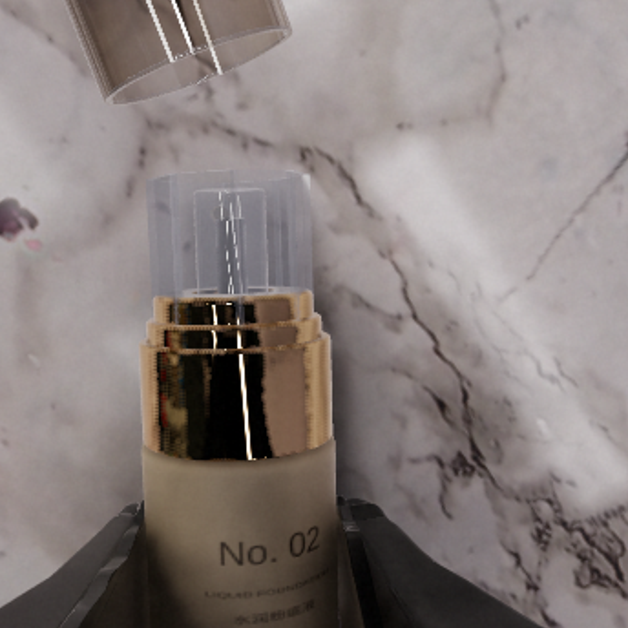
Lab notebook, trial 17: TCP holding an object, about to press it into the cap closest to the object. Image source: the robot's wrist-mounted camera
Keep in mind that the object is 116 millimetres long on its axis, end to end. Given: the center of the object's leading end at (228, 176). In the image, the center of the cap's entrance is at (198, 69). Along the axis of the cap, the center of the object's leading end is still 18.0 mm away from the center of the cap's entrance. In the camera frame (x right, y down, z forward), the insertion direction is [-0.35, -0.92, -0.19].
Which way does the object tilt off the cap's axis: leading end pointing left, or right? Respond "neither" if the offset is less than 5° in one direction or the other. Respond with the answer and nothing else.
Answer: Right
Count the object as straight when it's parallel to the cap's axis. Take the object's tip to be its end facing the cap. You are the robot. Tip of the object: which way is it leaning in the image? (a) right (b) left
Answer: a
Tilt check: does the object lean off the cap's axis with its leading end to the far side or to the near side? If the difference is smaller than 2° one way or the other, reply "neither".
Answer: Far side
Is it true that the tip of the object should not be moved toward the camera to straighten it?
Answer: No
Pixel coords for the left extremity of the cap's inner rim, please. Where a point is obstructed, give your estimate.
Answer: (111, 103)
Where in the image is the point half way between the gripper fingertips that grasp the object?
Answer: (241, 498)
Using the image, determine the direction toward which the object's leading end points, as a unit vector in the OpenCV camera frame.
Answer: [-0.03, -0.99, -0.11]
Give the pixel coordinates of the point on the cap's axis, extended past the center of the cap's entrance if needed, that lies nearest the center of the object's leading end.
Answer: (237, 173)
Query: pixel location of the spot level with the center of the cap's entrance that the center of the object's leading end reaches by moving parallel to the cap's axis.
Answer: (189, 73)
